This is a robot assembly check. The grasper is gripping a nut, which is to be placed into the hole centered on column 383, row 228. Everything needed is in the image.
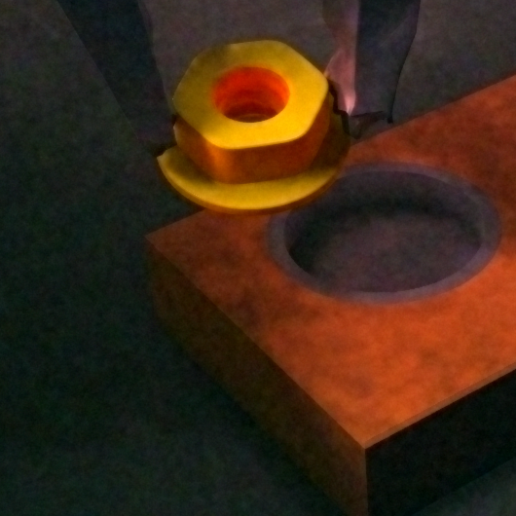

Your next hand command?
Swing the nut's upper end 2° to the left and 14° further from the camera, pivoting on its lower end. Move the nut 22.9 mm to the right and 7.7 mm further from the camera. Then push it straight in.
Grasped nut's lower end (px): [253, 143]
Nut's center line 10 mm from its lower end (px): [251, 104]
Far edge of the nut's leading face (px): [252, 74]
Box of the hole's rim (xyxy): [283, 171, 484, 292]
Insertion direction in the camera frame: [0.05, 0.83, 0.56]
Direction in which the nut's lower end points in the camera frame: [0.00, 0.67, 0.74]
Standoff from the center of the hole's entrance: 26.6 mm
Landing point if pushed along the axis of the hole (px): [263, 261]
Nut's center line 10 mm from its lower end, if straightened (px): [249, 95]
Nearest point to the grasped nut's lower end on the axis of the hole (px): [379, 111]
